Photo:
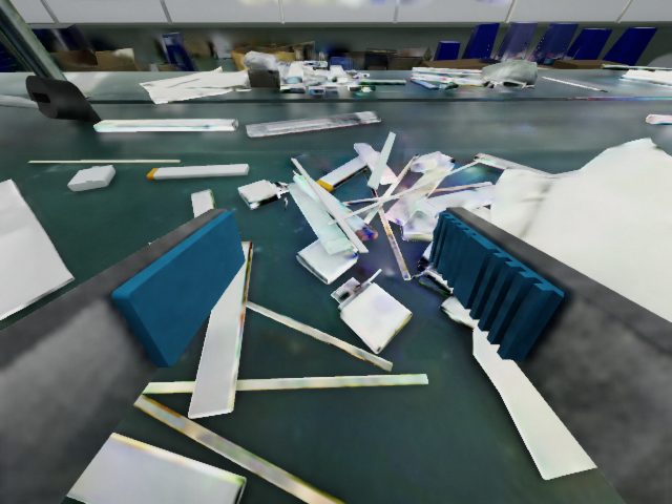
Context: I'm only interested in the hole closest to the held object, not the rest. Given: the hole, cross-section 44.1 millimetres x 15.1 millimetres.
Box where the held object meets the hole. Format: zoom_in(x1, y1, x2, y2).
zoom_in(0, 80, 110, 190)
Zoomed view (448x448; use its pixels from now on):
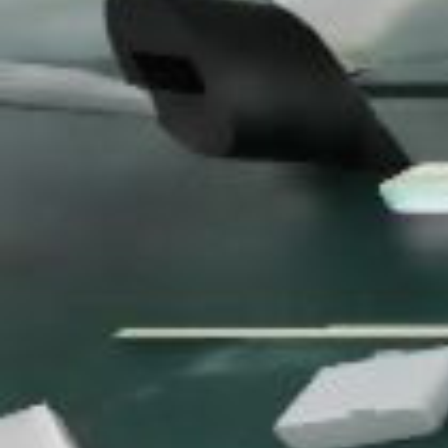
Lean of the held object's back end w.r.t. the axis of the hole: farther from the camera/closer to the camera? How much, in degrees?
Closer, 1 degree
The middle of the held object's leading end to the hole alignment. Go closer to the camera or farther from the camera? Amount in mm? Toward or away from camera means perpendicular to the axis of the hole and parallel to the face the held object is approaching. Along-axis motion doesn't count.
Hard to tell from this view: probably between 12 mm farther and 25 mm farther. I'd look again from closer, or from another side.
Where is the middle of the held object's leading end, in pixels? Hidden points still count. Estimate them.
(119, 95)
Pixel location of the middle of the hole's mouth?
(168, 73)
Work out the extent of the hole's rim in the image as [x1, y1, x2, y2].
[132, 51, 205, 95]
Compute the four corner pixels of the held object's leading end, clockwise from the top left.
(78, 68), (149, 91), (160, 122), (91, 99)
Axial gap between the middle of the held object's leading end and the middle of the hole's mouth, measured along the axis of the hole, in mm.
27 mm
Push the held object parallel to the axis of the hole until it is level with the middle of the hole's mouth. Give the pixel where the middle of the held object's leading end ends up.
(201, 102)
